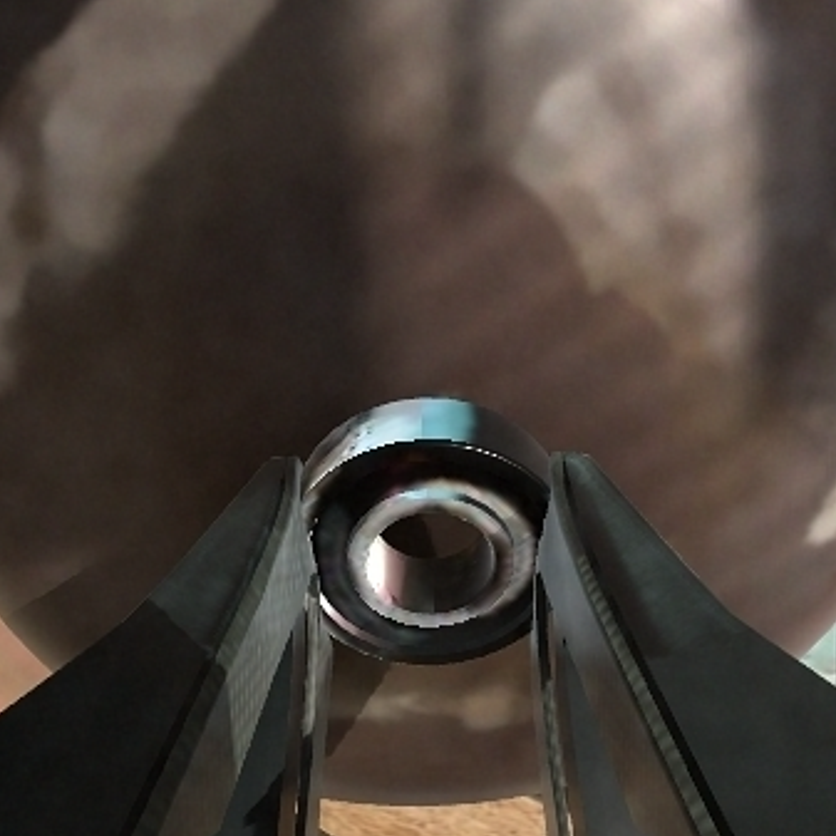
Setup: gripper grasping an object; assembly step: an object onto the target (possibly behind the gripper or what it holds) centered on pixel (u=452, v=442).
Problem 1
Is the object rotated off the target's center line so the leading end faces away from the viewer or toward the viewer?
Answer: Toward
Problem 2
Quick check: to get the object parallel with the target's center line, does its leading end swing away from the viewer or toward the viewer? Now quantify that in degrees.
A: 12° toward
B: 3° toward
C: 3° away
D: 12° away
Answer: C
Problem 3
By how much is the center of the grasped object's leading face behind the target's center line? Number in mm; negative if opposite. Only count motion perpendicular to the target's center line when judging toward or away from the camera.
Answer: -1
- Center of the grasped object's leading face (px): (429, 513)
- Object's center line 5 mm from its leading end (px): (430, 540)
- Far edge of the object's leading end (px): (441, 614)
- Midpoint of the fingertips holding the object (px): (420, 509)
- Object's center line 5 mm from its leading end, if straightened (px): (431, 538)
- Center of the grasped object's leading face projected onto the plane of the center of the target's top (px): (423, 436)
